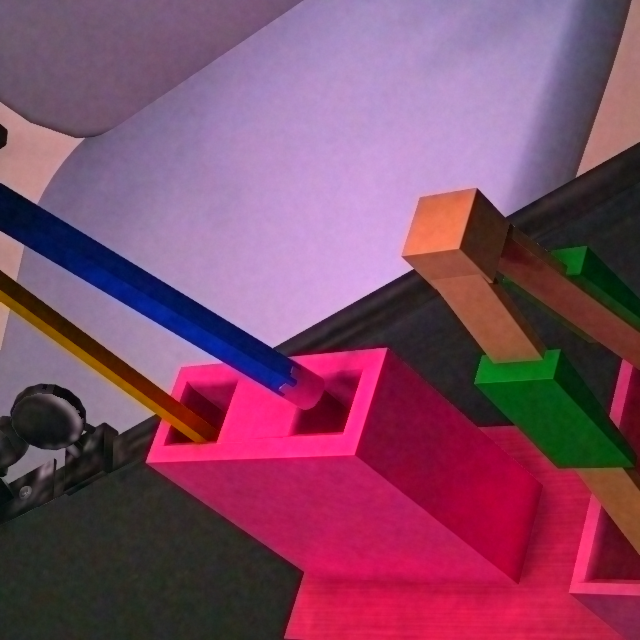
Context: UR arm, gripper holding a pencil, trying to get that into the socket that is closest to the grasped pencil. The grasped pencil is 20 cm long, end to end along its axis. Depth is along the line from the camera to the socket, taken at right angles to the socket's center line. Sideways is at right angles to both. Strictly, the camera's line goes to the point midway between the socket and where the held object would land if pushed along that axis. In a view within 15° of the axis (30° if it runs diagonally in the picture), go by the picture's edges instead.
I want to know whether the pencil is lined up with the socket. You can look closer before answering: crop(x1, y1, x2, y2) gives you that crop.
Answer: crop(210, 290, 390, 470)
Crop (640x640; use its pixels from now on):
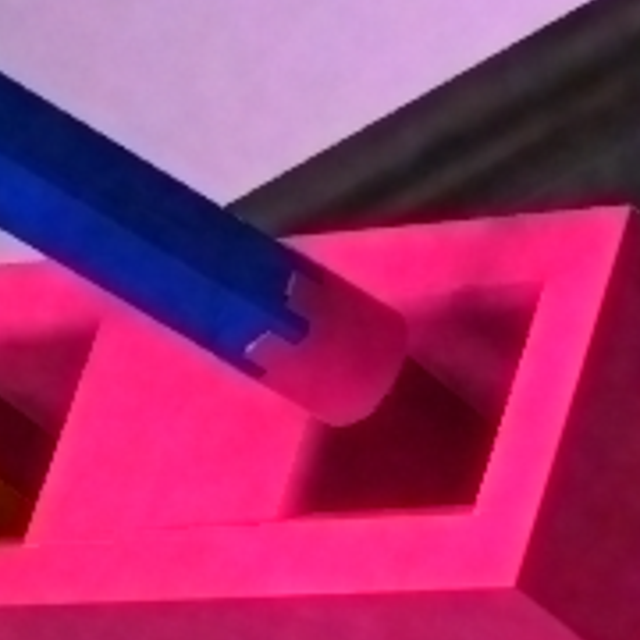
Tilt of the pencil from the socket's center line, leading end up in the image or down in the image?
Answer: up
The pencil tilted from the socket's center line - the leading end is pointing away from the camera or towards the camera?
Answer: towards
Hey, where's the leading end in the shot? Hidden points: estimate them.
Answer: (370, 371)
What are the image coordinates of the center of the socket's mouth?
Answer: (409, 402)
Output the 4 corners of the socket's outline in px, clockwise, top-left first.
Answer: (351, 301), (539, 285), (469, 508), (280, 517)
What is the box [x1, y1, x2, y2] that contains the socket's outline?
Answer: [280, 285, 539, 517]
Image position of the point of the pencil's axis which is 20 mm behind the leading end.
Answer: (182, 259)
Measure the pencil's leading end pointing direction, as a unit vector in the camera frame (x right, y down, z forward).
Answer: [0.72, 0.46, 0.52]
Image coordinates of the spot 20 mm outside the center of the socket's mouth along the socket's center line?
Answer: (255, 277)
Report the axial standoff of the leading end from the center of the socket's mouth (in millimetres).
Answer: 5.1
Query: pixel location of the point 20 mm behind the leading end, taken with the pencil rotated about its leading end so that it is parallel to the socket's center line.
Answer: (214, 245)
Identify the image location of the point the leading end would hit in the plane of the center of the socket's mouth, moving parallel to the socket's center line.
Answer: (408, 402)
